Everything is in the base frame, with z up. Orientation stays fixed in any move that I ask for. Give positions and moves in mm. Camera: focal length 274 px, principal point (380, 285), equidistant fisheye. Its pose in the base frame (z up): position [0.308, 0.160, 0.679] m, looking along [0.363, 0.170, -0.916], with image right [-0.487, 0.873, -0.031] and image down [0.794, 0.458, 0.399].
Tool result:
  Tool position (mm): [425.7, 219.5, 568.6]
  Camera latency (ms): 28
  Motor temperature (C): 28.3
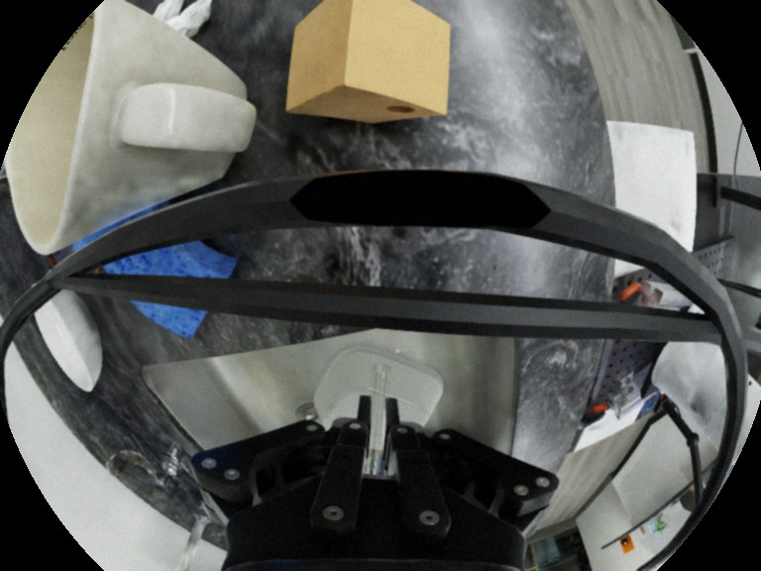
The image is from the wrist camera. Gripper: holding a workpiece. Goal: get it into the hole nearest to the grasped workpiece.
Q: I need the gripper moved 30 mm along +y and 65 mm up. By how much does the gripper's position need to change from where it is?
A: [0.0, 30.0, 65.0]
